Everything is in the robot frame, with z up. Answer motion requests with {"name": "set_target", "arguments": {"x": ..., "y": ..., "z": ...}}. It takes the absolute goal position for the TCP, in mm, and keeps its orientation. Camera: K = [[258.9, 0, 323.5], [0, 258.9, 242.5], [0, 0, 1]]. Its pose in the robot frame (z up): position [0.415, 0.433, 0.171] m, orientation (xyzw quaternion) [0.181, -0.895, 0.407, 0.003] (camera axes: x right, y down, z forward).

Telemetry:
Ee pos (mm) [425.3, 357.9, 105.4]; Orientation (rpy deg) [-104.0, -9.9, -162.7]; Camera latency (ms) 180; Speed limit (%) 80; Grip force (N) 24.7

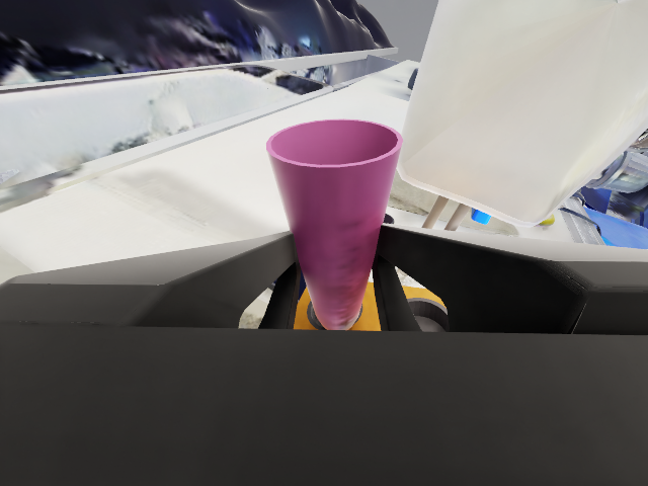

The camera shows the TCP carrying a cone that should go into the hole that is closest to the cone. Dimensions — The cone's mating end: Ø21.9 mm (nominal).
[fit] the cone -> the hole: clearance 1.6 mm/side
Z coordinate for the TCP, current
105.4
